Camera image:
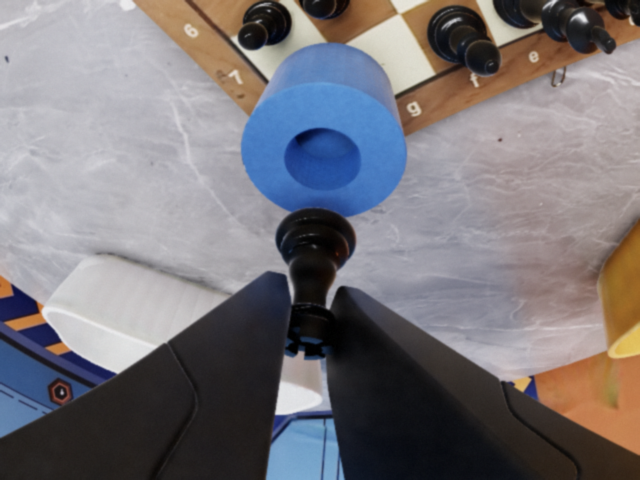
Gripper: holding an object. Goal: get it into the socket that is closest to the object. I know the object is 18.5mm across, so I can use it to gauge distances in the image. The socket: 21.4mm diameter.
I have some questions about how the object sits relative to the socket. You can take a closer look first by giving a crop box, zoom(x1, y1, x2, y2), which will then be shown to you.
zoom(60, 50, 440, 430)
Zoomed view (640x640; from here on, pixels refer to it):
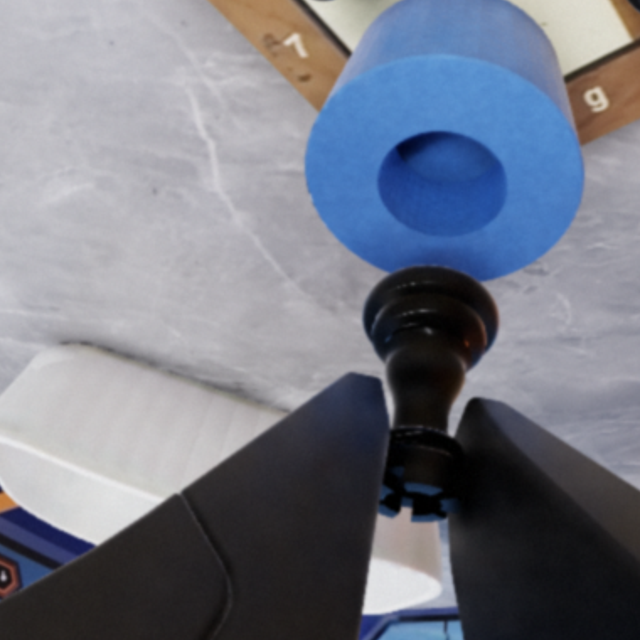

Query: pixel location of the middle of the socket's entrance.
[442, 187]

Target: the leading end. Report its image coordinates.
[431, 312]

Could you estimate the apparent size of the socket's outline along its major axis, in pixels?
130 px

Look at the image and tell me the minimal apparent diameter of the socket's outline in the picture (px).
105 px

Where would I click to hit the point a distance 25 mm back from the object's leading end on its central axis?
[414, 477]

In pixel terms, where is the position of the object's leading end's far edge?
[426, 354]

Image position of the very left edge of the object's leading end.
[364, 304]

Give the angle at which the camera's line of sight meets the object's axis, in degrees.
46°

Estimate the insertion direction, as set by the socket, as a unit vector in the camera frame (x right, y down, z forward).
[0.08, -0.76, 0.65]

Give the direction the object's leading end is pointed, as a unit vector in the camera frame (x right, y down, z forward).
[0.07, -0.73, 0.68]

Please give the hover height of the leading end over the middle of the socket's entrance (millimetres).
24 mm

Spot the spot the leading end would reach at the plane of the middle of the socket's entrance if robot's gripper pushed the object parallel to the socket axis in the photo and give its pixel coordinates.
[444, 203]

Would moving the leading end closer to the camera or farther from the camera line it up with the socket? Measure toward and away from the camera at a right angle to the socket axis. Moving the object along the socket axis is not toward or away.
closer

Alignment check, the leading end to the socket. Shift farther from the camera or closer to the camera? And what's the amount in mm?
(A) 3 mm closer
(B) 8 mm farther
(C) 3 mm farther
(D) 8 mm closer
A

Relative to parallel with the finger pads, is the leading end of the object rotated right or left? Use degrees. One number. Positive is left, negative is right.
-2

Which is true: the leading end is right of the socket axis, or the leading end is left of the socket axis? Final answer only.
right

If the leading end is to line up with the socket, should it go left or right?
left

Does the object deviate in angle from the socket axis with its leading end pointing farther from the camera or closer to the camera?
farther
